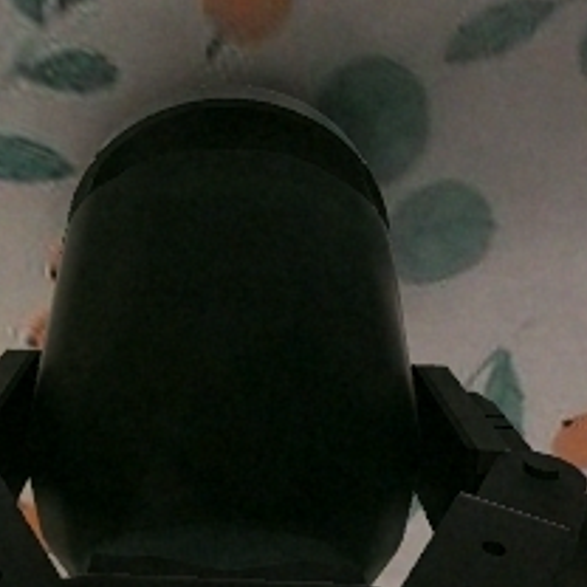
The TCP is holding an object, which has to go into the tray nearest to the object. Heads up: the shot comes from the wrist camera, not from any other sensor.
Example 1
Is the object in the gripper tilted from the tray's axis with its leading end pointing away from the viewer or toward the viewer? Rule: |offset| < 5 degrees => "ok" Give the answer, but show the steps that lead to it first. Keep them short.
If it were straight, the object would be seen about 32° from end-on
It's seen about 47° from end-on
Its tail end leans 47 - 32 = 15° away from the viewer, so its leading end points toward the viewer
Answer: toward
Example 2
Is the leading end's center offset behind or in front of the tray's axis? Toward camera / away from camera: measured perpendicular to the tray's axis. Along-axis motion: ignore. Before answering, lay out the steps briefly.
Leading end at (226, 279), tray at (227, 254)
Gap along the axis ≈ 19.5 mm
Pushed straight in, it lands at (227, 239)
Its miss has a component of 15.3 px toward the viewer
Scale that way ≈ 3.4 px/mm
Offset = 15.3 / 3.4 = 4.5 mm
Answer: in front
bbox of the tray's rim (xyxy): [73, 107, 382, 377]
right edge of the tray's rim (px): (382, 256)
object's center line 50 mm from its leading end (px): (222, 483)
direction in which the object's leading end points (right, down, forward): [0.03, -0.67, 0.75]
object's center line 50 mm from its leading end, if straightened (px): (224, 432)
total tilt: 16 degrees
